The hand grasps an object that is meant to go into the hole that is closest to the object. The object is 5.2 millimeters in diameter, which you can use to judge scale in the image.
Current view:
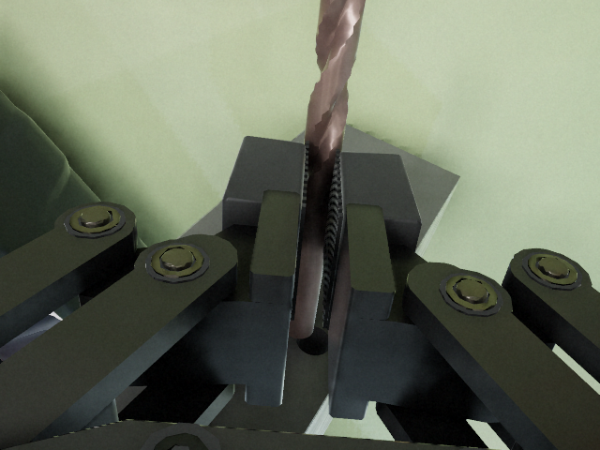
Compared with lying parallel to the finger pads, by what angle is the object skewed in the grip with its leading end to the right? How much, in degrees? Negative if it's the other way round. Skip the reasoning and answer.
0
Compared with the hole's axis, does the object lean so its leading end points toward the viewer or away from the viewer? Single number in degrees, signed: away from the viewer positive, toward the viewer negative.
-7
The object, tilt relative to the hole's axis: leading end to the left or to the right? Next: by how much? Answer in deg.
Right, 6°
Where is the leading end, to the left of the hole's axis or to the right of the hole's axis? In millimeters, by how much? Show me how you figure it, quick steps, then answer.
Leading end at (298, 327), hole at (313, 340)
Gap along the axis ≈ 1.8 mm
Pushed straight in, it lands at (296, 333)
Its miss has a component of 18.0 px to the left
Scale that way ≈ 5.83 px/mm
Offset = 18.0 / 5.83 = 3.1 mm
Answer: Left, 3.1 mm
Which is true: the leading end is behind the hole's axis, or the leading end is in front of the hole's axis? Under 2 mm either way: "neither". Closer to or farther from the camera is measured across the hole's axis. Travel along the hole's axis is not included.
neither
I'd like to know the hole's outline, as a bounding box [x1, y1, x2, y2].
[296, 326, 330, 355]
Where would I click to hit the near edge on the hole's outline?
(309, 354)
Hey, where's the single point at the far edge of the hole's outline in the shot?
(317, 326)
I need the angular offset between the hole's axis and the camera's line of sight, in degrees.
36°
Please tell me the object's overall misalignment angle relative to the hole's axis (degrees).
10°
